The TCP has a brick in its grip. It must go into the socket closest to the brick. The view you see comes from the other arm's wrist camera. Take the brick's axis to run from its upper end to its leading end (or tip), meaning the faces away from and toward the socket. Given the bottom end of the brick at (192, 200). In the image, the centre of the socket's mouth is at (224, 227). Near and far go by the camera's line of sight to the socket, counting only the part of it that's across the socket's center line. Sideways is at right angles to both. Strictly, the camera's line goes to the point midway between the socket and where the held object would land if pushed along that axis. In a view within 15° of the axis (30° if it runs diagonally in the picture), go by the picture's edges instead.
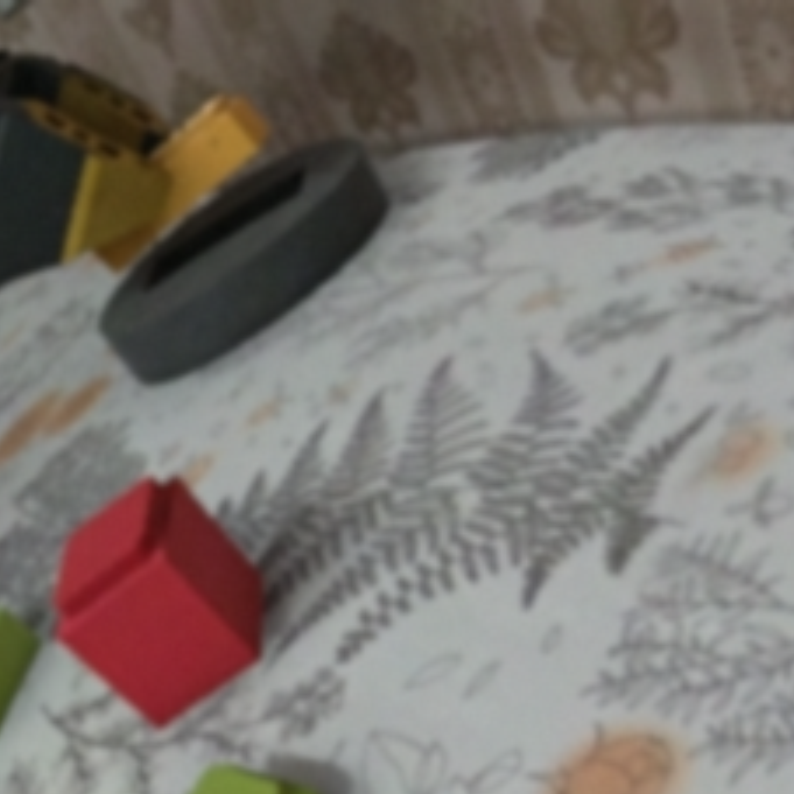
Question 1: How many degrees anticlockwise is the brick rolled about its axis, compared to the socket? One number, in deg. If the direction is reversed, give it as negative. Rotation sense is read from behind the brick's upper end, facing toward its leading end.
1
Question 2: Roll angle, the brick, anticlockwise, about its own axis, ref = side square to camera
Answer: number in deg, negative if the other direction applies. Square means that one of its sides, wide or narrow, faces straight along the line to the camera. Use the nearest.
-16
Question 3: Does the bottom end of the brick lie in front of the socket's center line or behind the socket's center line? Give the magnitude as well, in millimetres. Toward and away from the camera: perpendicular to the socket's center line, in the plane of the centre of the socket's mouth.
Hard to tell from this view: probably between 15.0 mm in front and 8.0 mm behind. I'd look again from closer, or from another side.
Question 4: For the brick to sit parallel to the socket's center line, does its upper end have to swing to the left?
No
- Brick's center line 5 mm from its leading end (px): (184, 191)
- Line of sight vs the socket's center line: 75°
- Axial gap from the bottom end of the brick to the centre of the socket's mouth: 17.7 mm
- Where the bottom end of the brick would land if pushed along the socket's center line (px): (215, 236)
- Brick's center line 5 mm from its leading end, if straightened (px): (186, 190)
